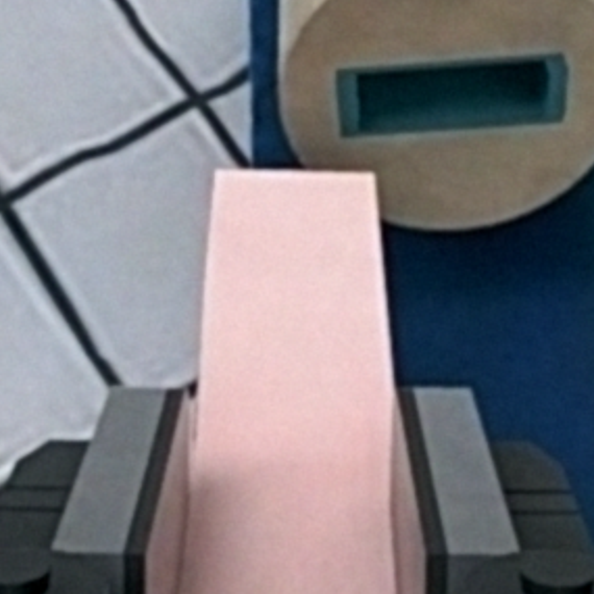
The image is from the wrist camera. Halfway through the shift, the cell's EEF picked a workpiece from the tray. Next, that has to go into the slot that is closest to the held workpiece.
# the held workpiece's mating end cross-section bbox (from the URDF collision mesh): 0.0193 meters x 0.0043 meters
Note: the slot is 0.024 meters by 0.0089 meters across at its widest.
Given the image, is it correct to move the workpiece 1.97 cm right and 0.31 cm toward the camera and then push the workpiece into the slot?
No. Swing the workpiece's back end 3 deg away from the camera, pivoting on its leading end. Turn it 6 deg counterclockwise, as seen from its back end. Then make that move, and guide it straight in.

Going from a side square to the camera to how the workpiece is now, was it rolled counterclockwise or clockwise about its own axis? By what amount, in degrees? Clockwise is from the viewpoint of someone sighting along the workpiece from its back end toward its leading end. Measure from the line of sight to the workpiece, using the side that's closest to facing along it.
0 deg
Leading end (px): (295, 183)
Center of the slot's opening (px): (452, 96)
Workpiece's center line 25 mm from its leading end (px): (293, 317)
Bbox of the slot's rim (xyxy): [353, 59, 549, 131]
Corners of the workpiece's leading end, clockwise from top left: (215, 169), (374, 171), (373, 196), (216, 194)
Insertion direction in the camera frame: [-0.03, -0.57, 0.82]
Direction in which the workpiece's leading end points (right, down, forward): [-0.02, -0.53, 0.85]
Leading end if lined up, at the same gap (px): (459, 152)
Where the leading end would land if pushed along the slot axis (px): (295, 125)
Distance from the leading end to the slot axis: 1.99 cm
